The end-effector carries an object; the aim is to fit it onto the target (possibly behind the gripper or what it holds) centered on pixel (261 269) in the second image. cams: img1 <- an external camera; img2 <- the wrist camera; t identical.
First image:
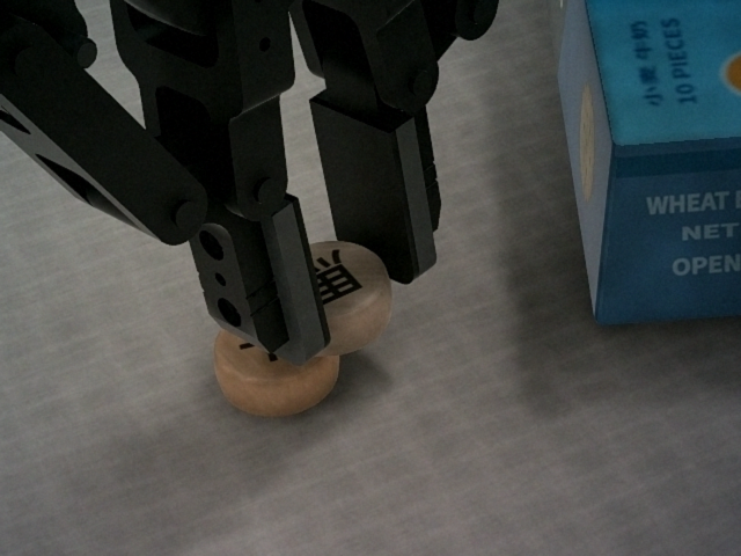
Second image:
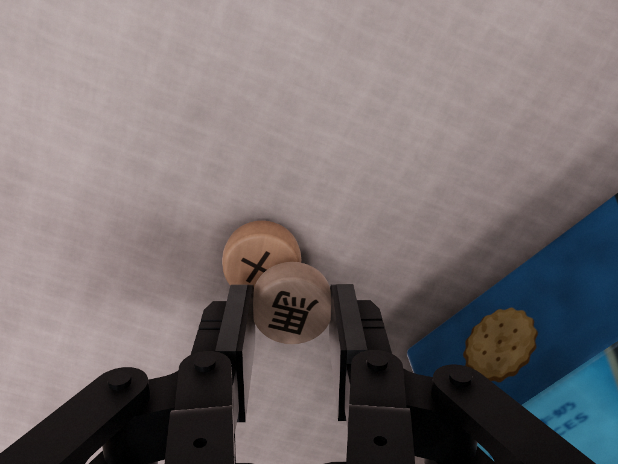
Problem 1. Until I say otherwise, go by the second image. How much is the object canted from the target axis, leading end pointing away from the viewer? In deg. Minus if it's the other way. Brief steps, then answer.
If it were straight, the object would be seen about 34° from end-on
It's seen about 33° from end-on
Its back end leans 34 - 33 = 1° toward the viewer, so its leading end points away from the viewer
Answer: 1

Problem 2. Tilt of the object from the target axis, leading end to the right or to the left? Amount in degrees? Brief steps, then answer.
Leading end at [292, 294]
10 mm back along its center line: [292, 312]
If it were straight, that would be at [292, 312]
The difference has a component of 0.1 px to the left
At about 3.32 px/mm, that's 0.1 / 3.32 = 0.0 mm
Its back end leans asin(0.0 / 10) = 0° that way
Answer: 0°

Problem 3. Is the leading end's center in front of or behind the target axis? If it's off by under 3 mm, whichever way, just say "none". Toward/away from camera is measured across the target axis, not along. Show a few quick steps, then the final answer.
The second image: leading end at [292, 294], target at [261, 269]
The first image: leading end at [331, 317], target at [273, 339]
Let g be the gap along the axis, d the offset away from the second image's camera, and s the offset to the right in the second image
s ≈ 10.0 mm
In the second image it looks 7.1 mm out along the axis: 0.52 g + 0.85 d - 0.04 s = 7.1
In the first image it looks 2.2 mm out along the axis: 0.75 g - 0.54 d + 0.38 s = 2.2
Solving: g = 2.9 mm, d = 7.0 mm
Answer: Behind
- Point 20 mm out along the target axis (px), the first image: [260, 263]
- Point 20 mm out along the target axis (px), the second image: [258, 305]
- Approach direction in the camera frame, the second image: [-0.03, -0.47, 0.88]
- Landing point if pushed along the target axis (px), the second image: [292, 288]
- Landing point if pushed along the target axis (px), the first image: [333, 328]

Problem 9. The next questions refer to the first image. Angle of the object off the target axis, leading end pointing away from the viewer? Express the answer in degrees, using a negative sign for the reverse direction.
-1
